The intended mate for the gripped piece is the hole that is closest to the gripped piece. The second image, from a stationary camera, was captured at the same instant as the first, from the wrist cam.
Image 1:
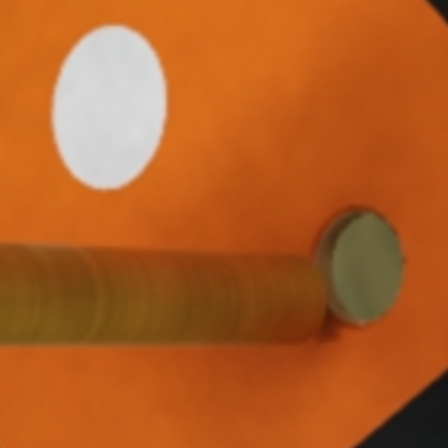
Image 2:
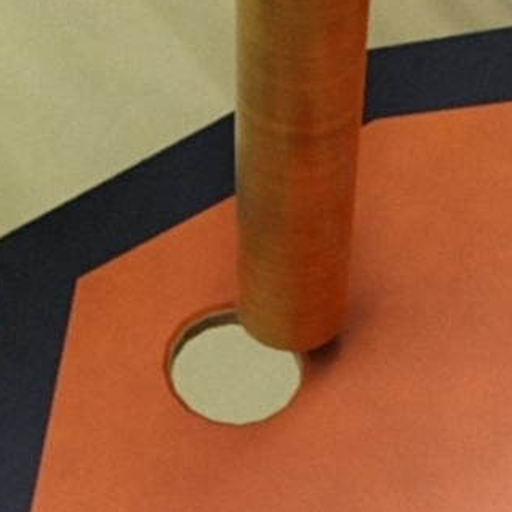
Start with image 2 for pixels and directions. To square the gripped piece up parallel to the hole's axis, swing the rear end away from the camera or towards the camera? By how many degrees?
0 deg
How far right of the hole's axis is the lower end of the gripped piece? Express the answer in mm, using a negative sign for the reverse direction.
4
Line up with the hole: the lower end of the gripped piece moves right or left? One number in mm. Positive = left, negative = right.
4
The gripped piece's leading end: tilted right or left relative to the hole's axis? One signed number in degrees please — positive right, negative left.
0
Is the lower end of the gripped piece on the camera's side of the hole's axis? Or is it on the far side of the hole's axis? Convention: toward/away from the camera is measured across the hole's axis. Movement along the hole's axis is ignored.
Far side
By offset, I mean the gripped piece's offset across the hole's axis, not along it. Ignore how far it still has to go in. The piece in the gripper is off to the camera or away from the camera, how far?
Away from the camera, 3 mm.
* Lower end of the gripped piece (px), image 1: [302, 299]
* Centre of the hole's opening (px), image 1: [355, 267]
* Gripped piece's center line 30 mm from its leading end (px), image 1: [48, 295]
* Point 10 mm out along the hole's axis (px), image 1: [277, 264]
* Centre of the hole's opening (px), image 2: [235, 363]
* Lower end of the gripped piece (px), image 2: [291, 315]
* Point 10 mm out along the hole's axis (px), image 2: [236, 291]
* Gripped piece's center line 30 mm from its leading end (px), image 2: [299, 64]
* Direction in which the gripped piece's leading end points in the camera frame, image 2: [0.15, 0.53, 0.83]
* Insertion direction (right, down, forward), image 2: [0.14, 0.53, 0.83]
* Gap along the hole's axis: 2 mm
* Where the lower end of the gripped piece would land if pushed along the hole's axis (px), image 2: [290, 332]
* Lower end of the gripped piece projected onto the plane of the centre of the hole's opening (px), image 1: [321, 300]
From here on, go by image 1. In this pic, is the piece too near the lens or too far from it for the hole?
Too far
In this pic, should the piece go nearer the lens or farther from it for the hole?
Nearer
